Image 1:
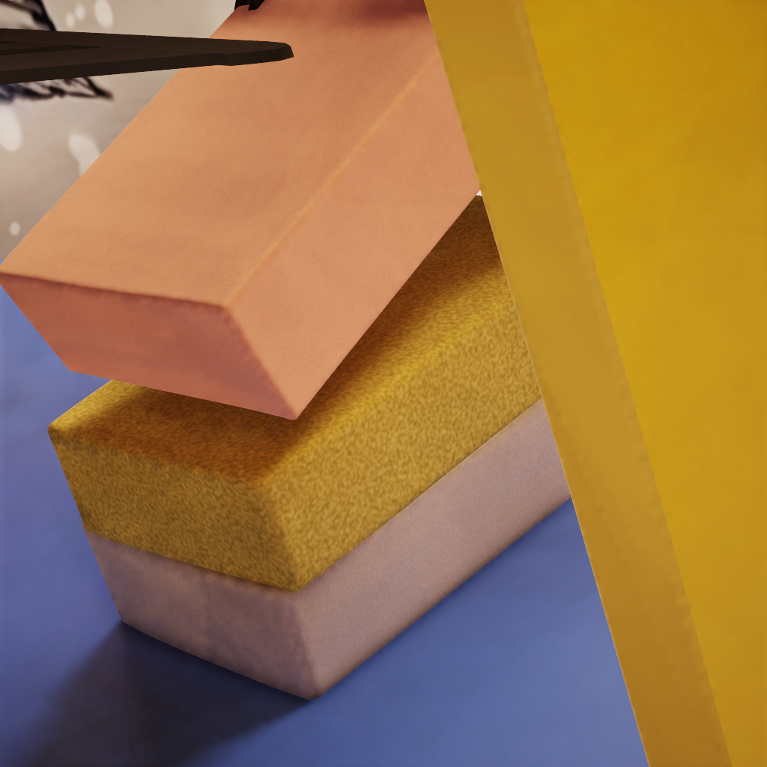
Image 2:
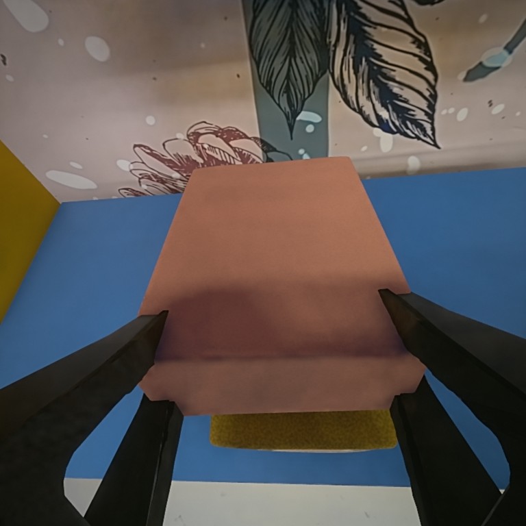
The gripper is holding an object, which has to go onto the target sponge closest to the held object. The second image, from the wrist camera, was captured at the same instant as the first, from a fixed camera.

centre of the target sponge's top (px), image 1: [330, 312]
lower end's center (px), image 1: [321, 225]
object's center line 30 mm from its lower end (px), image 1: [250, 110]
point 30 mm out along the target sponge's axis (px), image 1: [286, 182]
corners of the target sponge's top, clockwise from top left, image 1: [32, 428], [390, 182], [616, 201], [252, 478]
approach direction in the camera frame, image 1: [0.28, 0.86, 0.43]
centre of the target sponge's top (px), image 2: [295, 306]
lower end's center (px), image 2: [278, 285]
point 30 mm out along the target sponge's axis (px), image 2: [292, 272]
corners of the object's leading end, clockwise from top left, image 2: [209, 220], [343, 209], [410, 410], [162, 419]
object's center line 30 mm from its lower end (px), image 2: [271, 223]
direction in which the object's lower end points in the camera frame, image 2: [0.11, 0.73, 0.67]
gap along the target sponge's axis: 20.6 mm
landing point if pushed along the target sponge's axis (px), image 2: [281, 307]
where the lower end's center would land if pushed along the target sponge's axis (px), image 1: [350, 315]
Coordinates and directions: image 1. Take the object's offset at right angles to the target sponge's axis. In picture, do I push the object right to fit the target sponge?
No
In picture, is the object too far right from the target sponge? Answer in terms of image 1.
Yes
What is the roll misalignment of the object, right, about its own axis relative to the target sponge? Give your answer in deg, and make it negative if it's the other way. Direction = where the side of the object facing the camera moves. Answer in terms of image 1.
0
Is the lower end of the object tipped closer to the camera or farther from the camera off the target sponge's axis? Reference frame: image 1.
farther
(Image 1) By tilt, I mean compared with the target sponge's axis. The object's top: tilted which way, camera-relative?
Toward the camera.
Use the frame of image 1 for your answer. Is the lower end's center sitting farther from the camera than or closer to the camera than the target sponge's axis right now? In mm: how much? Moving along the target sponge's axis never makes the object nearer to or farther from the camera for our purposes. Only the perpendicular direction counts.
closer, 4.8 mm
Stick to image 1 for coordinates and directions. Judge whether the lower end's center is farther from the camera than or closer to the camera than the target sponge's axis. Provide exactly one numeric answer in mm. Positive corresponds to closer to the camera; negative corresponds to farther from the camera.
4.8
